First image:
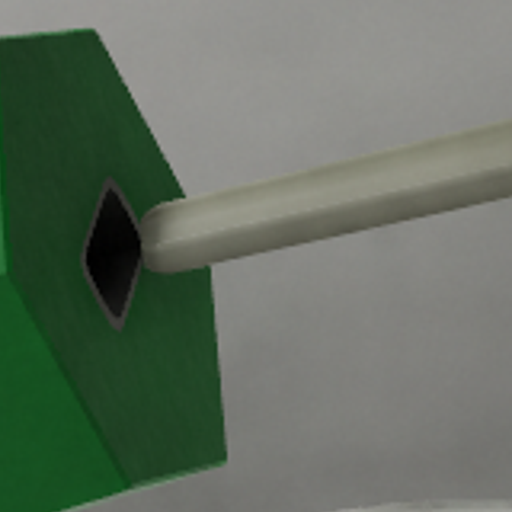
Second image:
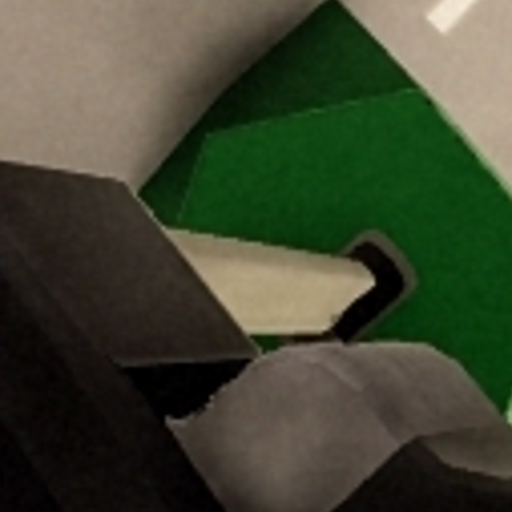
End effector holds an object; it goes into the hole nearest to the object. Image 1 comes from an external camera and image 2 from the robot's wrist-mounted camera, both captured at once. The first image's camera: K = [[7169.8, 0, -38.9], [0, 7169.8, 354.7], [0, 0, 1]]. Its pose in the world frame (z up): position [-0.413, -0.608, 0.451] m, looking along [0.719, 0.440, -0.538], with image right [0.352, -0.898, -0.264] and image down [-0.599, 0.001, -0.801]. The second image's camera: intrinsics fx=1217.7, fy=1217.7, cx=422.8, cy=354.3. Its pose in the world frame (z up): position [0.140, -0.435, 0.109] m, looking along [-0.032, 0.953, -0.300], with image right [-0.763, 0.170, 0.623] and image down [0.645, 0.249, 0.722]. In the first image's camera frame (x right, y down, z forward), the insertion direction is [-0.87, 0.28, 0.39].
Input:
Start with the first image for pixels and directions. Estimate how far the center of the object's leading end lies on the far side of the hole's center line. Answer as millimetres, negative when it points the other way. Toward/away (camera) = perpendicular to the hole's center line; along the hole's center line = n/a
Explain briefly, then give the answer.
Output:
The first image: leading end at [143, 243], hole at [113, 253]
The second image: leading end at [347, 297], hole at [343, 301]
Let g be the gap along the axis, d the offset away from the first image's camera, and s the offset downward in the first image
s ≈ 0.0 mm
In the first image it looks 3.2 mm out along the axis: 0.93 g + 0.37 d = 3.2
In the second image it looks -0.5 mm out along the axis: 0.25 g + 0.94 d + 0.25 s = -0.5
Solving: g = 4.1 mm, d = -1.6 mm
Final answer: -1.6
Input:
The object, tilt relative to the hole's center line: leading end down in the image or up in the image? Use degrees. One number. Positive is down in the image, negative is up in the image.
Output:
-5
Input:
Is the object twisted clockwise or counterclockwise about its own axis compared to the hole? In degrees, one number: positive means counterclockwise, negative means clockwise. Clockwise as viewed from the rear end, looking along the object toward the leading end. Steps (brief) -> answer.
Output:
Across its leading end, its midline runs from [138, 229] to [147, 257]
Matched to the hole, that would run from [138, 229] to [147, 257]
So it's rolled about 0°
Final answer: 0
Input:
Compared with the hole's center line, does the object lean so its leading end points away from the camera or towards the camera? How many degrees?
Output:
towards, 14°
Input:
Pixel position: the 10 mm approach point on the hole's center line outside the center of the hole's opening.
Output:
[198, 225]
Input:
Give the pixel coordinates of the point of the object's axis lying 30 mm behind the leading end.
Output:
[422, 177]
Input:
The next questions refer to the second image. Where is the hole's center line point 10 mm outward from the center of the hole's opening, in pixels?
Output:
[322, 300]
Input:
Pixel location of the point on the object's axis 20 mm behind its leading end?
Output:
[257, 291]
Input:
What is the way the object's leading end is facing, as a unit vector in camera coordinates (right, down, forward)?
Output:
[0.42, -0.01, 0.91]
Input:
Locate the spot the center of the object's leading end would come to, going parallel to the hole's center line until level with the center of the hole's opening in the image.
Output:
[355, 298]
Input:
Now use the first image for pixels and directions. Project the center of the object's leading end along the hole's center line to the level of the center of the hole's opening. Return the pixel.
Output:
[108, 254]
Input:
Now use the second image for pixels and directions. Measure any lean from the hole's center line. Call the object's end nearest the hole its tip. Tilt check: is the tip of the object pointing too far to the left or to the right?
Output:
right
